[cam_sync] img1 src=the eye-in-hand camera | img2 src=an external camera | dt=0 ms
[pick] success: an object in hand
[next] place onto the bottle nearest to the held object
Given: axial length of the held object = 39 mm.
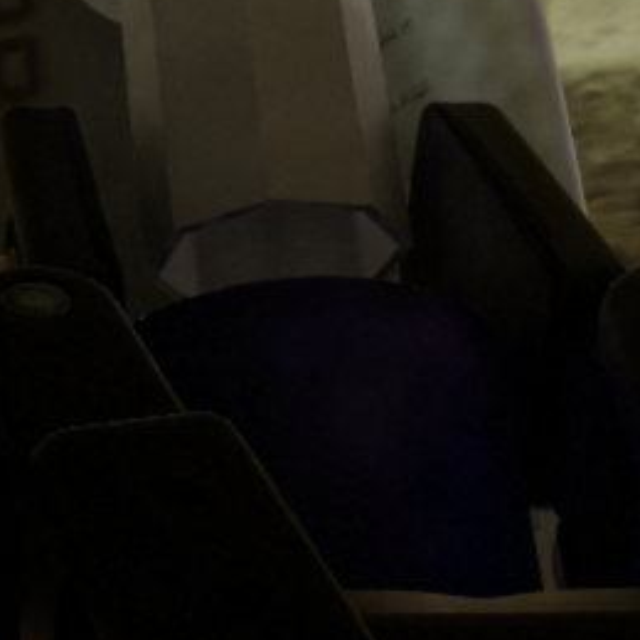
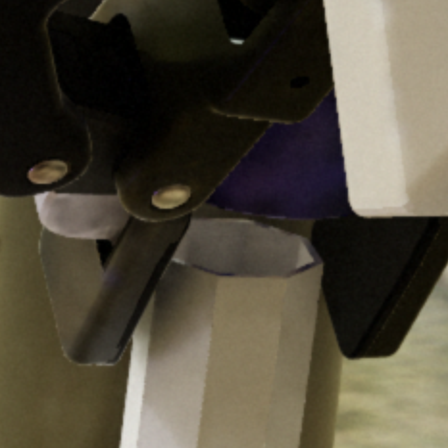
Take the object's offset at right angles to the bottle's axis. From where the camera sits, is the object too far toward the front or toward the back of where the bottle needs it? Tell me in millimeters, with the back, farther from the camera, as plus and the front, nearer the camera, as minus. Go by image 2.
-1.2 mm

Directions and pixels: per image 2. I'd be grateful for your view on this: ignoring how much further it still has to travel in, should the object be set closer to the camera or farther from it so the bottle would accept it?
farther

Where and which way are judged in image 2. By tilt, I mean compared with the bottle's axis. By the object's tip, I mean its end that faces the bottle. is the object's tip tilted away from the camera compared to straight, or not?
yes

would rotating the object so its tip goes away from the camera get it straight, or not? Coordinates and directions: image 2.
no

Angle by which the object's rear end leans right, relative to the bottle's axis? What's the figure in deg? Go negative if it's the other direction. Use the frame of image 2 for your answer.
3
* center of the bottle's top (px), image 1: [277, 261]
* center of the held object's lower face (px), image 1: [285, 377]
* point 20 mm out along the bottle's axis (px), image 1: [304, 470]
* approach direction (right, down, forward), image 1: [-0.02, -0.88, 0.47]
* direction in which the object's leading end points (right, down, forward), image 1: [0.00, -0.84, 0.54]
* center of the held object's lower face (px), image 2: [257, 165]
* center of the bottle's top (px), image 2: [234, 247]
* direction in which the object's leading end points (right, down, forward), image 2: [-0.15, 0.89, 0.43]
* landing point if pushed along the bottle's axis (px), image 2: [246, 251]
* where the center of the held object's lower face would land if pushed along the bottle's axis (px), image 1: [269, 252]
